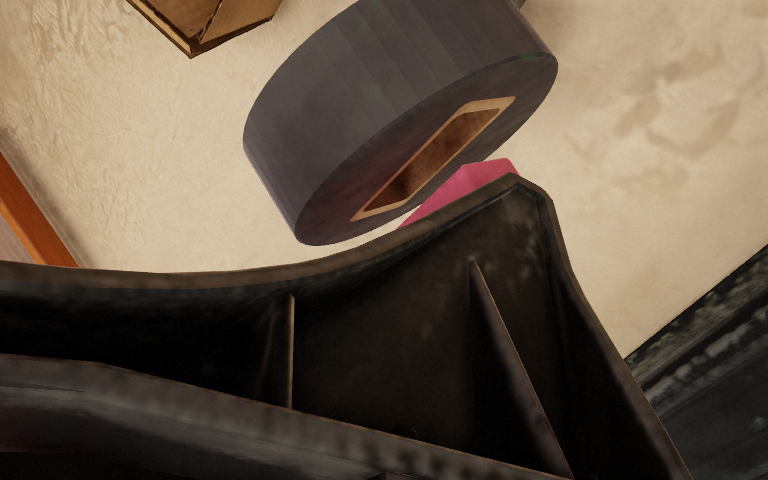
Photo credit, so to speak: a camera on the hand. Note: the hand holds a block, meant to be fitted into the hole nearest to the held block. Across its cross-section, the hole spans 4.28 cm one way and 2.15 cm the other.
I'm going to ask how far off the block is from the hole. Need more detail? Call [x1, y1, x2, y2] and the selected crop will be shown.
[270, 90, 530, 350]
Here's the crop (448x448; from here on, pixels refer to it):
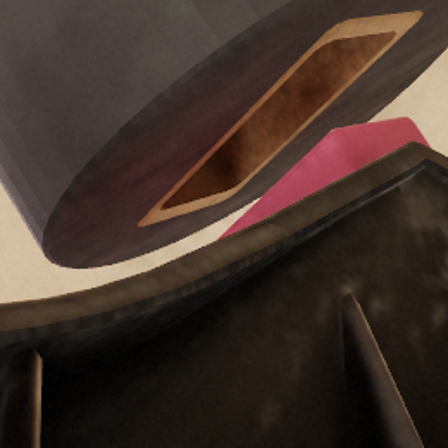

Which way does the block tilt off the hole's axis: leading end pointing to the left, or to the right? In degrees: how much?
right, 3°

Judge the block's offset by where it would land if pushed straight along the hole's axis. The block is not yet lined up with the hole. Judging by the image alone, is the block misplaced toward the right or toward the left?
Toward the left

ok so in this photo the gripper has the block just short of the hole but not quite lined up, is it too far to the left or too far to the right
too far to the left

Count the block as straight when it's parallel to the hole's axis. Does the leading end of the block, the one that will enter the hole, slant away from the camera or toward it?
away

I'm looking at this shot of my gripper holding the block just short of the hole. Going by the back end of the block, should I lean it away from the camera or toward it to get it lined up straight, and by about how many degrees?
Away from the camera, 4°

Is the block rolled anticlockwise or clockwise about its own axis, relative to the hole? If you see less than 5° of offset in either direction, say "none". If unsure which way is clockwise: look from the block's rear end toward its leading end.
none
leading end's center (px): [287, 197]
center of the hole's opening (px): [274, 124]
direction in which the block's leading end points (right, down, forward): [-0.47, -0.84, 0.25]
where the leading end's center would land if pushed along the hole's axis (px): [248, 140]
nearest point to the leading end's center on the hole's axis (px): [312, 181]
